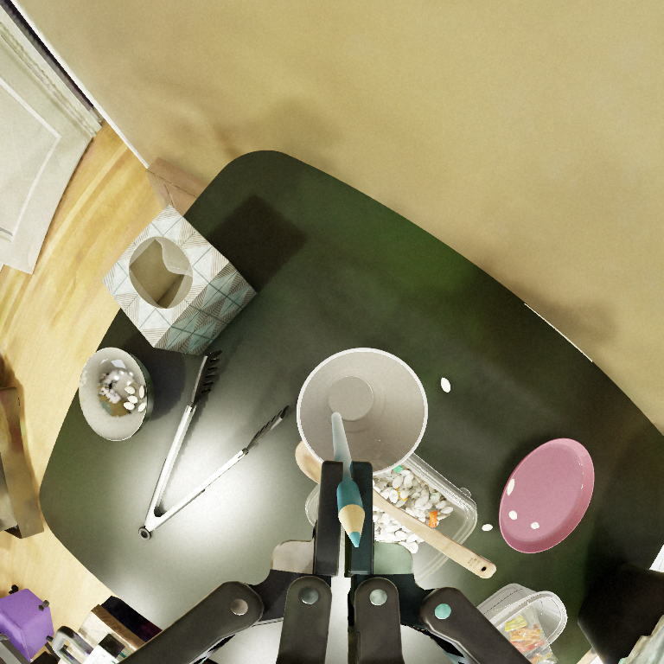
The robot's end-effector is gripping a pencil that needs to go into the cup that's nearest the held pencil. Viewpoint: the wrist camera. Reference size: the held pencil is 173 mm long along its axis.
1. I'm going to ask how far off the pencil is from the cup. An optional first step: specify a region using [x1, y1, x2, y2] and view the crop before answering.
[200, 260, 530, 590]
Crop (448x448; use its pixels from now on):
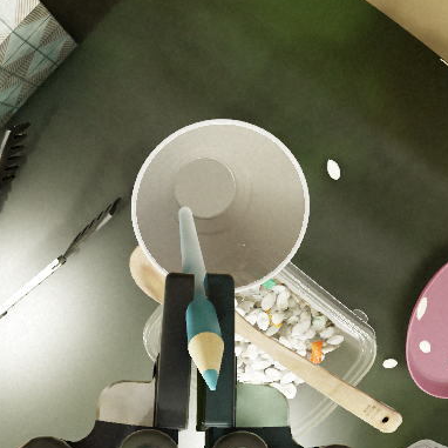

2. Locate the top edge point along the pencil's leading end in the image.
[185, 206]

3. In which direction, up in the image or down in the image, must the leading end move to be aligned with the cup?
Up

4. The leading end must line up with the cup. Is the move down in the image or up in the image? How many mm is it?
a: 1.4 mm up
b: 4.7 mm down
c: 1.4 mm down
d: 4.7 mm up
a

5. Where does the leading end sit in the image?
[185, 212]

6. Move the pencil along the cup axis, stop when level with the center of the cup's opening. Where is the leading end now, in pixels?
[185, 211]

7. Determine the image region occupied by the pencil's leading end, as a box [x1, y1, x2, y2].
[178, 206, 191, 218]

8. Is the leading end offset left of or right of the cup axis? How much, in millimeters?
20.1 mm left

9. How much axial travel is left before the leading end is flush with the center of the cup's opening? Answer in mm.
Hard to tell when looking along the axis: probably 0 to 21 mm. A look from the side would settle it.

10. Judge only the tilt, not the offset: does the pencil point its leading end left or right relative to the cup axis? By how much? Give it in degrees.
1° left

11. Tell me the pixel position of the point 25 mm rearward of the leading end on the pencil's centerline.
[186, 221]

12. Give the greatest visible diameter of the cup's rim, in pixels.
171

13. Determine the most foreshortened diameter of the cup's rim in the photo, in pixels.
166

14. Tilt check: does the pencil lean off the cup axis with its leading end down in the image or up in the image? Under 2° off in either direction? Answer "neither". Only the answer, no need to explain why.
Up

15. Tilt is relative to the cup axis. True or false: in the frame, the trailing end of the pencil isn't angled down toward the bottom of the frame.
False

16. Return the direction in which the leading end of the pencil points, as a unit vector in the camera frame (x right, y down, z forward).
[-0.01, 0.09, 1.00]

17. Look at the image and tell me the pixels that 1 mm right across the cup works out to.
1.8

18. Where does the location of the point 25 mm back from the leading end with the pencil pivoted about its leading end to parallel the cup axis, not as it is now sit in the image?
[185, 218]

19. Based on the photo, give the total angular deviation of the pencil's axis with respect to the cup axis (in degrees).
3
